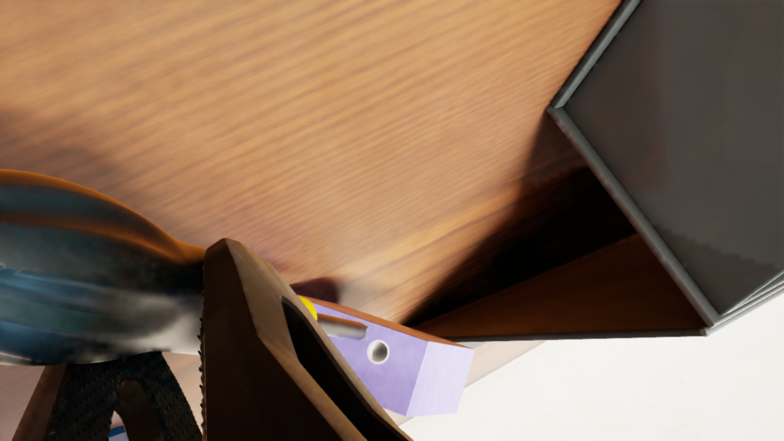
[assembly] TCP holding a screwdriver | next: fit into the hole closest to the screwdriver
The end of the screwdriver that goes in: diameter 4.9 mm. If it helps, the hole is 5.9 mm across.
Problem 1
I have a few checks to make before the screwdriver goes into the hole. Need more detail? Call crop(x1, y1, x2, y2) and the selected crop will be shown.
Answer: crop(290, 270, 430, 410)
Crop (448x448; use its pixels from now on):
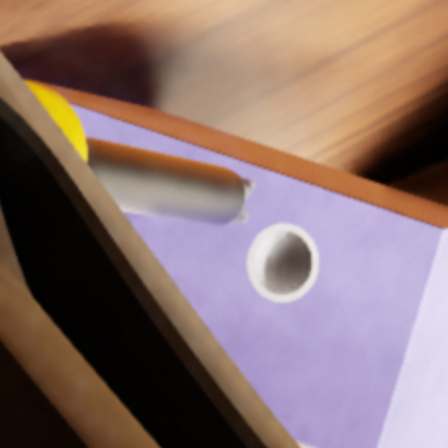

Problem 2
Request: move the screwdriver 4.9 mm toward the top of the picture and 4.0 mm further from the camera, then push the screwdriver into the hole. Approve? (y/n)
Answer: No. That move goes the wrong way. Tilt the screwdriver's rear end 5° further from the camera, pivoting on its leading end. Move the screwdriver 4.9 mm toward the bottom of the picture and 4.0 mm further from the camera. Then push it straight in.

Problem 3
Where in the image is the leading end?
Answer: (240, 200)

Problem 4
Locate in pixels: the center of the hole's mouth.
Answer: (282, 262)

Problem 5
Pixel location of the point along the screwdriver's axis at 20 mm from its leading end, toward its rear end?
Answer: (158, 184)

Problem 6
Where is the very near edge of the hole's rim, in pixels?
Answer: (311, 267)

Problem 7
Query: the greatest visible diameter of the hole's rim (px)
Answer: 64

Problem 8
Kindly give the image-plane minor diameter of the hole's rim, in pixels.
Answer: 58

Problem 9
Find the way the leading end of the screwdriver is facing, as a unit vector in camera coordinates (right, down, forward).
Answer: [0.29, 0.20, 0.94]

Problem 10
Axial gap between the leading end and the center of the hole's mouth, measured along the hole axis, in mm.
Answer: 20.7 mm

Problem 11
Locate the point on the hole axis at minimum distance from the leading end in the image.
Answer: (190, 251)

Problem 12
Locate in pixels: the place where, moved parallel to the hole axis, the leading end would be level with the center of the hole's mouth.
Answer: (329, 215)

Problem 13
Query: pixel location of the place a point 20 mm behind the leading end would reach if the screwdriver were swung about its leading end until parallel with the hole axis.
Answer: (138, 182)
